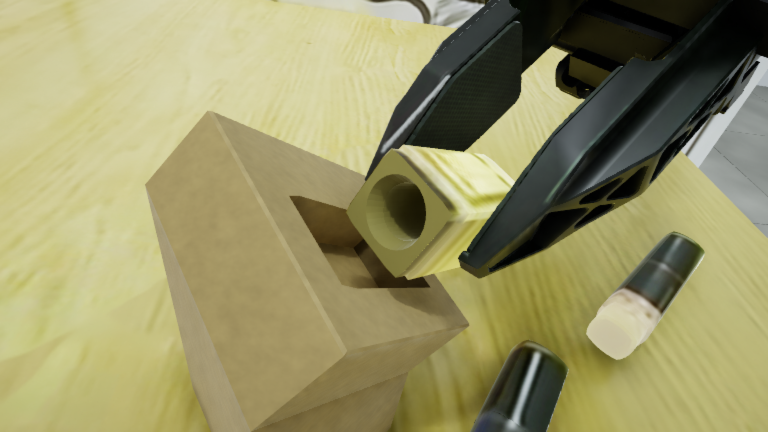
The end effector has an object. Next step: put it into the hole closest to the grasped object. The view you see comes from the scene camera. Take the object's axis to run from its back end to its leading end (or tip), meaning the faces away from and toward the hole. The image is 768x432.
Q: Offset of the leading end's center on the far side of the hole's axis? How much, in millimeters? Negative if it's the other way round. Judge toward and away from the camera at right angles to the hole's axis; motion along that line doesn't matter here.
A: 8
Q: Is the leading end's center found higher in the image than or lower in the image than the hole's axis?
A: lower
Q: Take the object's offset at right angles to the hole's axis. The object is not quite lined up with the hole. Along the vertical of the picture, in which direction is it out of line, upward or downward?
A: Downward
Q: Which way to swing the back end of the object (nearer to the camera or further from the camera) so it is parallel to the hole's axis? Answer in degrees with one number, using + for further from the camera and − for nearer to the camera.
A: 12.6
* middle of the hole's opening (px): (368, 246)
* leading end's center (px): (421, 239)
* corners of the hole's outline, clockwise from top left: (286, 192), (383, 219), (431, 288), (344, 288)
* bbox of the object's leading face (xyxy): [341, 207, 486, 284]
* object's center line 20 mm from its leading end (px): (470, 178)
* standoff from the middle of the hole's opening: 9 mm
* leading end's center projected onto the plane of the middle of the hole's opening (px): (396, 260)
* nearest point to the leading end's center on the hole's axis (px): (394, 222)
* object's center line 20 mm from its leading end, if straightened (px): (483, 185)
